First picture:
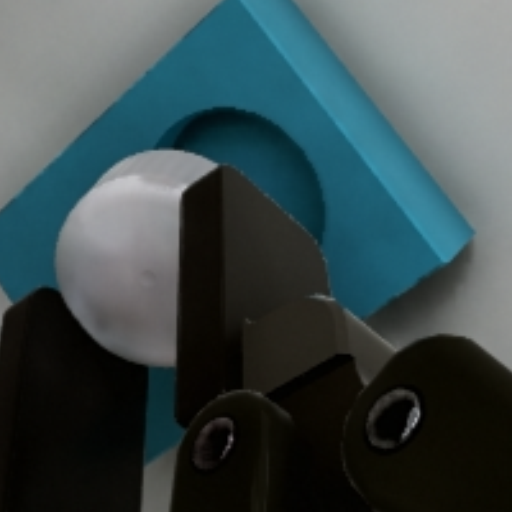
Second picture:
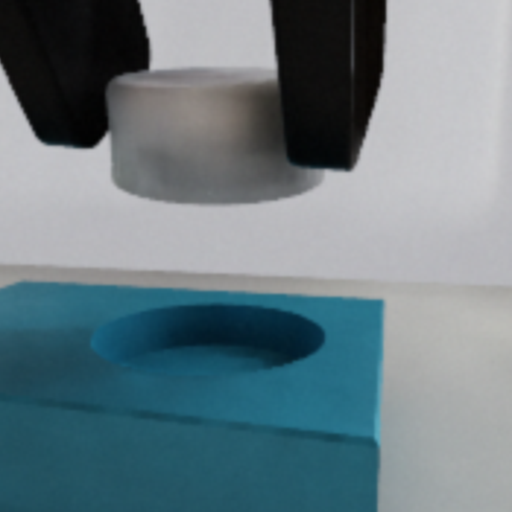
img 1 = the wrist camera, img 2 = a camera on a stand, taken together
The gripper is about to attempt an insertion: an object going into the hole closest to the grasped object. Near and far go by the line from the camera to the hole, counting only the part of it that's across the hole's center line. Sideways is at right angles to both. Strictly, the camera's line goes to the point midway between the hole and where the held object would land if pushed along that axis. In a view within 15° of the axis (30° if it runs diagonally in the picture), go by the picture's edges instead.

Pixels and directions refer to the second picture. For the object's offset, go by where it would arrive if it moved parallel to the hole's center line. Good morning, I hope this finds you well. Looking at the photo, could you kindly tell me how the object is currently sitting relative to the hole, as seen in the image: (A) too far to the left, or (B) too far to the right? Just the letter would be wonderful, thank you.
B

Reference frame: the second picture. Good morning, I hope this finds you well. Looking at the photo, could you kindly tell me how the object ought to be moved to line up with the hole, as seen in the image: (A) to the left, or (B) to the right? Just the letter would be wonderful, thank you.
A

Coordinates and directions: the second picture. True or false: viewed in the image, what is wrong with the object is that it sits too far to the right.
True

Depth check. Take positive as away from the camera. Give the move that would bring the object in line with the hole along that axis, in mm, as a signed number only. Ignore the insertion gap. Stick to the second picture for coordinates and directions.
+1.7

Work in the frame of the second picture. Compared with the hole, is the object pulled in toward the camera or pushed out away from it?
Pulled in

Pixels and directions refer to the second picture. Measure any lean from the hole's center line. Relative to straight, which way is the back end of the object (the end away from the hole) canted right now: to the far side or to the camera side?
Camera side

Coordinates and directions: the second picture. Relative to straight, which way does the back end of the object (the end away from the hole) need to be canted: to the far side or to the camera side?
Far side
